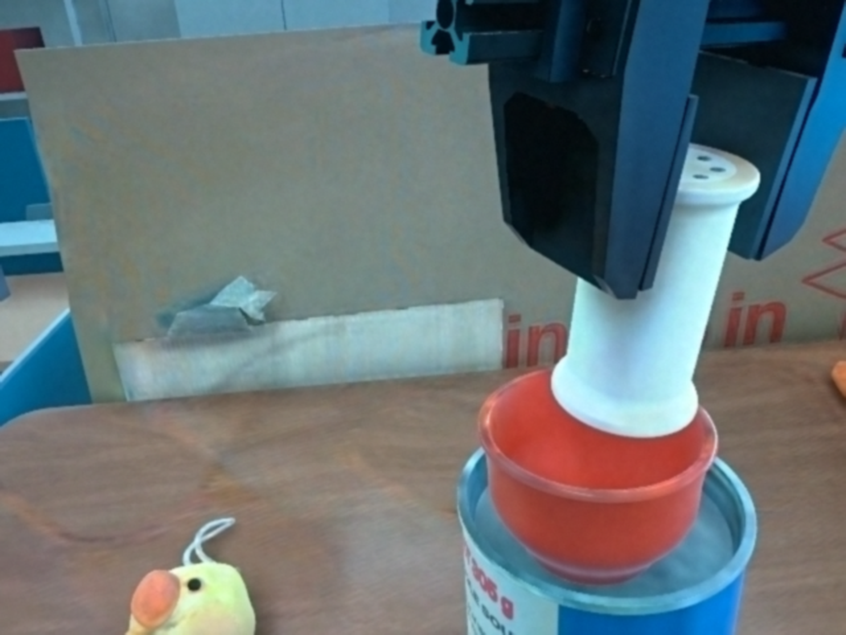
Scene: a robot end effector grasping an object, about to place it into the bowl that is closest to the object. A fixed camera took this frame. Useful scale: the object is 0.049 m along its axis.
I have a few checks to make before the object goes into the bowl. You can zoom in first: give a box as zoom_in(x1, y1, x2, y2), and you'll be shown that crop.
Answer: zoom_in(400, 205, 830, 635)
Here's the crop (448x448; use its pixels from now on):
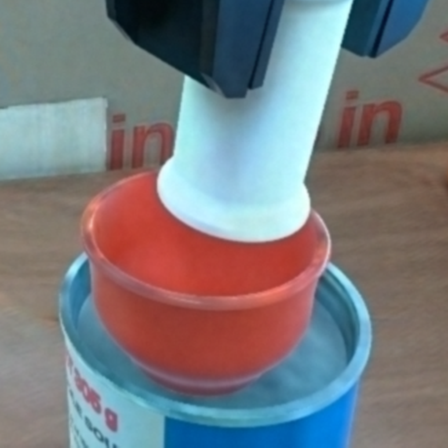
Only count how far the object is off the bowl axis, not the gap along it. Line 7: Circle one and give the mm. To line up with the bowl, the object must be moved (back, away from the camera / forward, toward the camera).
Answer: Forward, toward the camera, 6.8 mm
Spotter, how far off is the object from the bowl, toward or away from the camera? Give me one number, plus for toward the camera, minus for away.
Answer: -6.8 mm
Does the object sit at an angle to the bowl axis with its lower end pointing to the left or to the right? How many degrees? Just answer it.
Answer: 6° left
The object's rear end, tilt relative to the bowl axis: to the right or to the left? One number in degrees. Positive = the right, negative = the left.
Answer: 6
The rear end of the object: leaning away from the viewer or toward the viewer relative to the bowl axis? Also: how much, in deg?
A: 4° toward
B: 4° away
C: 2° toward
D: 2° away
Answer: A
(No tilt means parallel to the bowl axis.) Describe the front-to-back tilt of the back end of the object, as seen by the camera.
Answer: Leaning toward the camera
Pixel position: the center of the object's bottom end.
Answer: (231, 195)
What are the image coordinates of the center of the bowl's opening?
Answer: (201, 224)
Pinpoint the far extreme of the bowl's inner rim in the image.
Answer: (205, 170)
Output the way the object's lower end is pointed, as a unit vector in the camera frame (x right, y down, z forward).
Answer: [-0.02, 0.87, 0.50]
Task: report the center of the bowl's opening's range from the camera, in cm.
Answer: 14.7 cm
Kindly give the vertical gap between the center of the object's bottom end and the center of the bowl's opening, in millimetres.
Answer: 3.0
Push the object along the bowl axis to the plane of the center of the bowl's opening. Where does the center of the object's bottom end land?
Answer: (230, 208)
